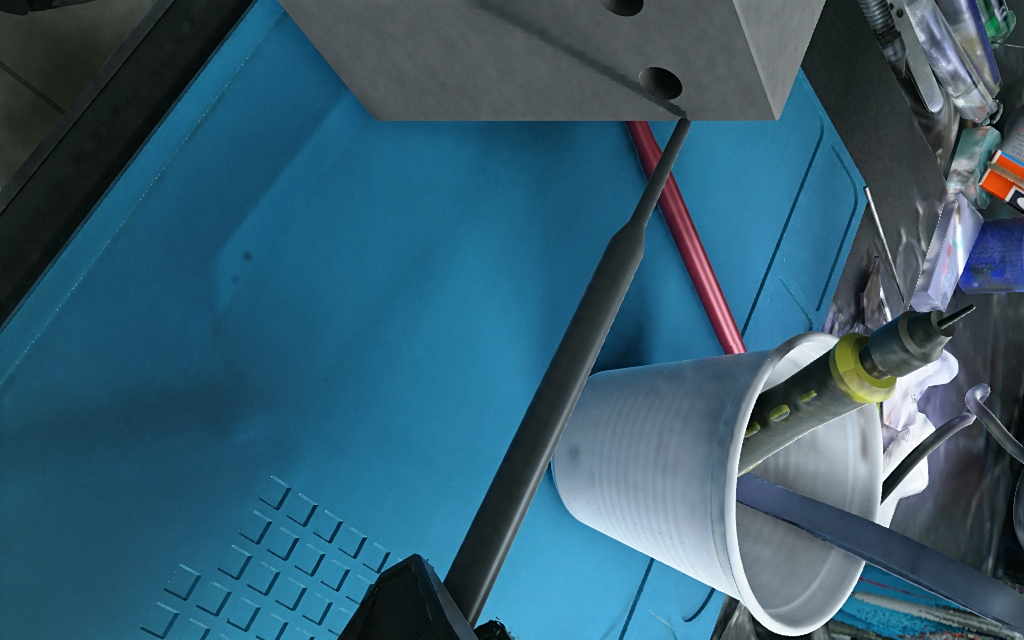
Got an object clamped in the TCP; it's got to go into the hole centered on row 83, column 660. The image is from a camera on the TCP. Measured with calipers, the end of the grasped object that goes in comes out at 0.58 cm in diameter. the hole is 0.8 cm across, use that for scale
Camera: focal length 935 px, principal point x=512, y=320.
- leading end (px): x=684, y=123
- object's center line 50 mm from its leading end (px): x=589, y=325
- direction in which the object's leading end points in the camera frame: [0.39, -0.72, 0.58]
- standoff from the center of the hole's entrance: 0.17 cm
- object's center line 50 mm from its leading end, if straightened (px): x=579, y=363
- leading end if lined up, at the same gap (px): x=656, y=91
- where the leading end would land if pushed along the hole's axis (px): x=687, y=116
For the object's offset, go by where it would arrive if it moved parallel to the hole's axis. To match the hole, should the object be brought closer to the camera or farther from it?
Closer
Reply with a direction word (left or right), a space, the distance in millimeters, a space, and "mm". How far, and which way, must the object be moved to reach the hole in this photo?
left 6.8 mm
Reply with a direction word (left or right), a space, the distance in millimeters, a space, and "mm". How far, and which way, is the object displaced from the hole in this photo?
right 6.8 mm
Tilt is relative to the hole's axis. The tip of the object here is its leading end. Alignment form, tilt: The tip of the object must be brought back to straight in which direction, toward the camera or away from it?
The tip must be brought back 14° toward the camera.
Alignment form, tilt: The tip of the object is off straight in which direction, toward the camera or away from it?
The tip is off straight by 14° away from the camera.
